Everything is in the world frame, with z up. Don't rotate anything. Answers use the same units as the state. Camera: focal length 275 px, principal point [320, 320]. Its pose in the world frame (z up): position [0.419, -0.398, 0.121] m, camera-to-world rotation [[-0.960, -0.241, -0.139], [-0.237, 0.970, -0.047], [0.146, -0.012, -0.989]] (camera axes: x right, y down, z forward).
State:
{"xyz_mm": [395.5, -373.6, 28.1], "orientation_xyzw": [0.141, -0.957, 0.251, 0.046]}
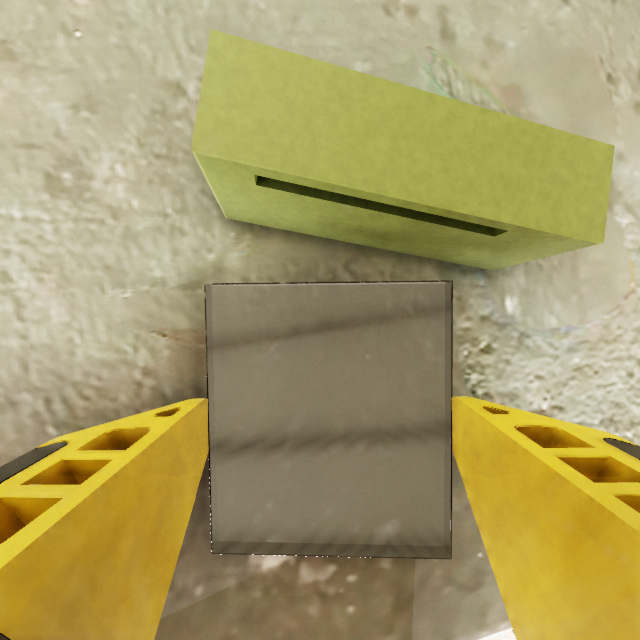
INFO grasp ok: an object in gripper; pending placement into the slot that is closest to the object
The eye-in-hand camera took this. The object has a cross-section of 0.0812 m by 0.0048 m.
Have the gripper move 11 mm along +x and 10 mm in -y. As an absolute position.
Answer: [406.5, -383.6, 28.1]
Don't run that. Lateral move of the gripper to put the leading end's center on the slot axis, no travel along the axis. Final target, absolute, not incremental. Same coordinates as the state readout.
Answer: [381.5, -374.9, 35.9]
